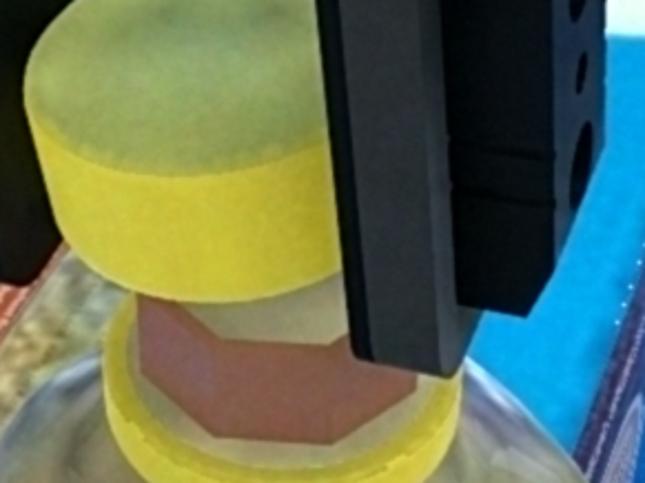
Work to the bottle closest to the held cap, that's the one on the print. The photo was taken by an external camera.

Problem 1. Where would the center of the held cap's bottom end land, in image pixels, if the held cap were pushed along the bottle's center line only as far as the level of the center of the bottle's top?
(237, 235)
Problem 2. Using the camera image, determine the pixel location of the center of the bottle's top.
(281, 253)
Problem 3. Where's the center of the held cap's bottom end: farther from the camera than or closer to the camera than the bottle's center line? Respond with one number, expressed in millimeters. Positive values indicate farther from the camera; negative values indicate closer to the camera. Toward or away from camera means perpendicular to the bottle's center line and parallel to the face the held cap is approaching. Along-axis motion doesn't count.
2.1
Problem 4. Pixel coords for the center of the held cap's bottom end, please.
(236, 182)
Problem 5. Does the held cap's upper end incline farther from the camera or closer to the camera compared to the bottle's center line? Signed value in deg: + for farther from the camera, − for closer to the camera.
0
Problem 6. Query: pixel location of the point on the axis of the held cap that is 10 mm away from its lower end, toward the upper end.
(218, 82)
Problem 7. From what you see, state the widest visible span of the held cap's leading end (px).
371
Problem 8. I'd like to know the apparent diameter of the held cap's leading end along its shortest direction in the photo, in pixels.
236
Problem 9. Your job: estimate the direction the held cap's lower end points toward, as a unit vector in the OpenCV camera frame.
[0.21, 0.78, 0.59]
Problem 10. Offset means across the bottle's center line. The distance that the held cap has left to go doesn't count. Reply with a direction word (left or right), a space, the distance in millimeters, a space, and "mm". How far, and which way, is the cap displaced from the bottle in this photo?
left 3.6 mm
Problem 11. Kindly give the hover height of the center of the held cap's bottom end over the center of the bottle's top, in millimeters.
5.7
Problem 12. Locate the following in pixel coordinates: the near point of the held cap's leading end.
(234, 311)
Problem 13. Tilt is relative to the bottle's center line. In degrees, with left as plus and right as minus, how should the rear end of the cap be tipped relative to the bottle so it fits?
-8°
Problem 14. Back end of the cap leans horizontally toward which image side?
Left
